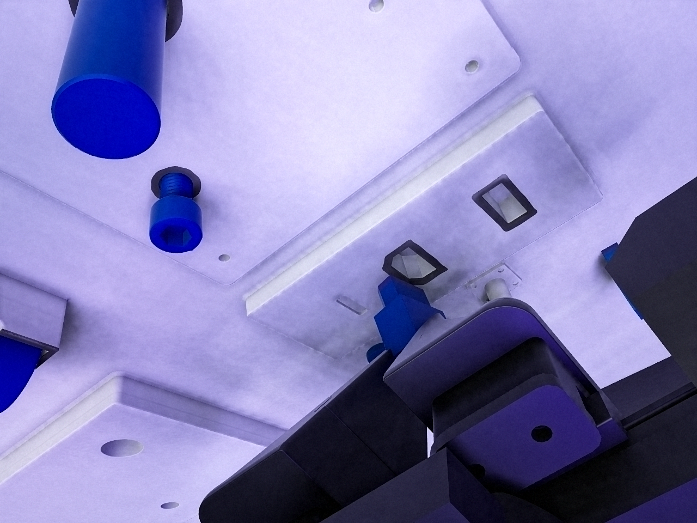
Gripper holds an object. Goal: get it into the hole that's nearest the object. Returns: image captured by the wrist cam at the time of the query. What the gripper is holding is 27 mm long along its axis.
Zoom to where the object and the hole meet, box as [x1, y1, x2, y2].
[310, 200, 470, 360]
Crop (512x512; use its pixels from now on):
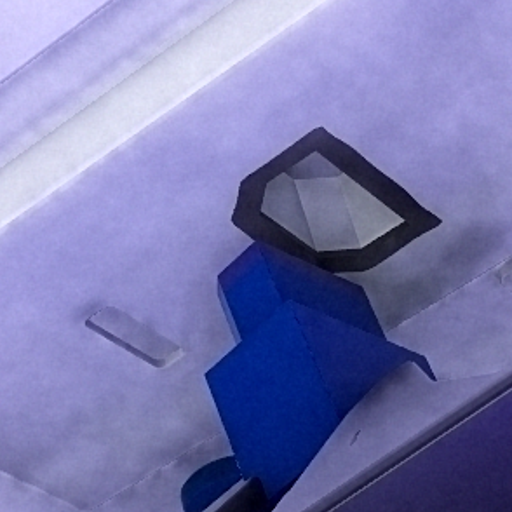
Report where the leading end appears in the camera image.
(284, 287)
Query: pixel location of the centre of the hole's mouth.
(328, 213)
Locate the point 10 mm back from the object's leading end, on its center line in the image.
(316, 362)
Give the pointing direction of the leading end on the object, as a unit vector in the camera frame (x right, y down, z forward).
[-0.26, -0.71, 0.66]
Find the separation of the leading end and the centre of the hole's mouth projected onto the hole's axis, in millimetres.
9.2
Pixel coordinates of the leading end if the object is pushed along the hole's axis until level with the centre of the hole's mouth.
(264, 220)
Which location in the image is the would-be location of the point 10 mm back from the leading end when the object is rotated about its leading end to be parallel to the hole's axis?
(307, 365)
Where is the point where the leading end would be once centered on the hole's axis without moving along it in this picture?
(350, 280)
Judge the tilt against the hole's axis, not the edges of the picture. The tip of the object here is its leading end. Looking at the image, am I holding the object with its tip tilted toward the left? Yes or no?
Yes
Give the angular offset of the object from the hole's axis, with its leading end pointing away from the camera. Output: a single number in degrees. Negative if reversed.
+1
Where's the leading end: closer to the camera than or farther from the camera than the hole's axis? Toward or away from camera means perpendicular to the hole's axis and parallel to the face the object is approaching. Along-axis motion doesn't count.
closer
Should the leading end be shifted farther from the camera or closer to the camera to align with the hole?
farther
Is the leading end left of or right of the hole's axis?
left
